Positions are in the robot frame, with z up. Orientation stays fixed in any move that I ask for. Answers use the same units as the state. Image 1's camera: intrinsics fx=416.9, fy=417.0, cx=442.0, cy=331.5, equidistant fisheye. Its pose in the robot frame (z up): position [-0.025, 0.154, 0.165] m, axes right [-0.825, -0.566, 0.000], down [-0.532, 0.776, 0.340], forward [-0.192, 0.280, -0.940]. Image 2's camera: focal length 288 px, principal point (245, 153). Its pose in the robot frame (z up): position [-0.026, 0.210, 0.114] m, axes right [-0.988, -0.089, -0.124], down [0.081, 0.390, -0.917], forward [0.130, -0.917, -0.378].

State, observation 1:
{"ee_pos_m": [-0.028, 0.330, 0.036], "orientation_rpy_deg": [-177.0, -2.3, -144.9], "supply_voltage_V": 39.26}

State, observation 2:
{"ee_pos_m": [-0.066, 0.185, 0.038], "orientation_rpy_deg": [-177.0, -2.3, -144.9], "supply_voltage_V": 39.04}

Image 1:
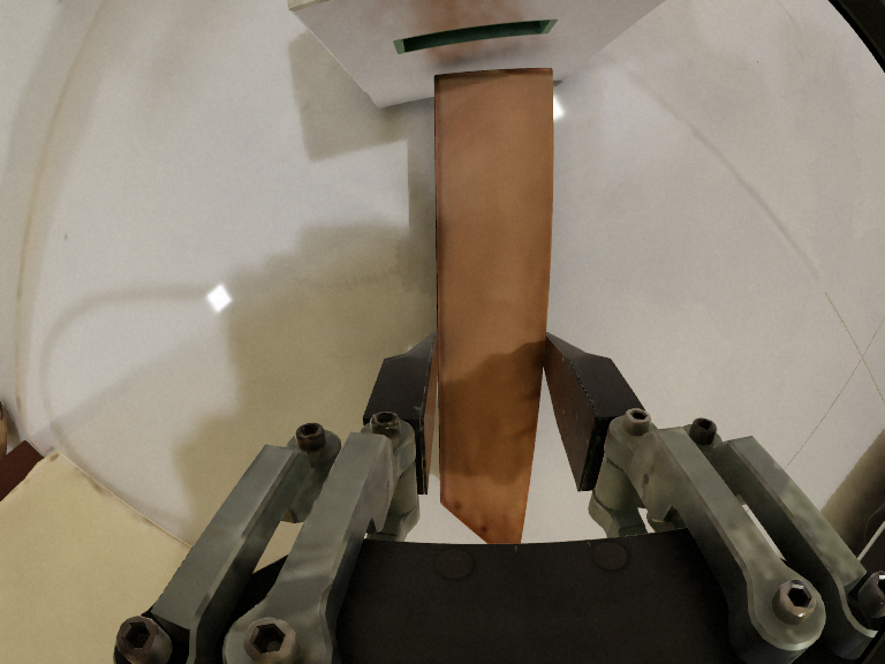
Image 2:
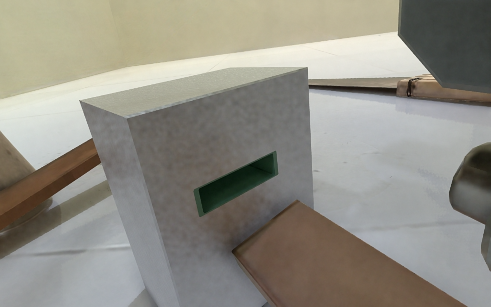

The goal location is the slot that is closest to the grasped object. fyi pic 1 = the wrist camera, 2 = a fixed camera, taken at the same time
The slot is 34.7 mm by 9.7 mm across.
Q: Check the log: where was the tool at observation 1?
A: [-0.028, 0.330, 0.036]
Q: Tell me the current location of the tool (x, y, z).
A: [-0.066, 0.185, 0.038]
